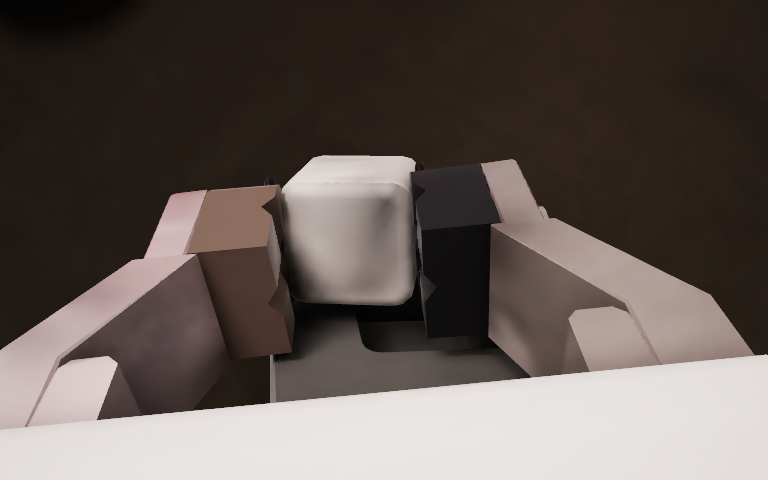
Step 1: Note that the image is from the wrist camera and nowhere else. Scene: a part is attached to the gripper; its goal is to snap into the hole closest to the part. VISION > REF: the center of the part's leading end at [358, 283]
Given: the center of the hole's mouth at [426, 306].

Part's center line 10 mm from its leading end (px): [356, 222]
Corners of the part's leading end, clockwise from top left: [315, 260], [419, 262], [411, 310], [287, 306]
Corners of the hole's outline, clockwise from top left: [345, 271], [475, 270], [523, 347], [364, 353]
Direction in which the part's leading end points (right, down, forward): [0.02, 0.94, 0.34]
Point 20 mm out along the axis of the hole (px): [441, 189]
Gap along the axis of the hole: 4 mm
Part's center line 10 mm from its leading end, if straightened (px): [362, 224]
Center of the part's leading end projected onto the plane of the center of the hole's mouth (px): [357, 303]

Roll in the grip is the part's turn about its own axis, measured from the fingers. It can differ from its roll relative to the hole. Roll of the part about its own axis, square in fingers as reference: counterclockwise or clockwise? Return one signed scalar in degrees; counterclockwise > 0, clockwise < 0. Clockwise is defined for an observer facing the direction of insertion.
-9

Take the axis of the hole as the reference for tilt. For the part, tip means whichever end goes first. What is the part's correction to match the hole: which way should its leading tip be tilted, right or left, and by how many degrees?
Left, 6 degrees

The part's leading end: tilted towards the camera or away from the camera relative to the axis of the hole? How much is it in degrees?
Towards, 6°

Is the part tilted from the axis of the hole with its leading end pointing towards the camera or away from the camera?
Towards

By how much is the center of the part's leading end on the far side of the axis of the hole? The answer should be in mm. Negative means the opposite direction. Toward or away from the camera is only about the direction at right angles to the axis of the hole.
-1

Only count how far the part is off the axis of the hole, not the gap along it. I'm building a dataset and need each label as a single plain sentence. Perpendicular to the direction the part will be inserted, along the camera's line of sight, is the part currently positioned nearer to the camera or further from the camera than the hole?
It is positioned nearer to the camera.

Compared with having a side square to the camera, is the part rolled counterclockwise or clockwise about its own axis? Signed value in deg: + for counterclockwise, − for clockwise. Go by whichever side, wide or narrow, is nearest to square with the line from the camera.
-10

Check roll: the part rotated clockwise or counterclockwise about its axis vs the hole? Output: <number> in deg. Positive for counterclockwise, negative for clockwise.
-17

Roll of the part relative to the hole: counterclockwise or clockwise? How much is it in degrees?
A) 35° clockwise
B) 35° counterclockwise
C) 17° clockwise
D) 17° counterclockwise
C
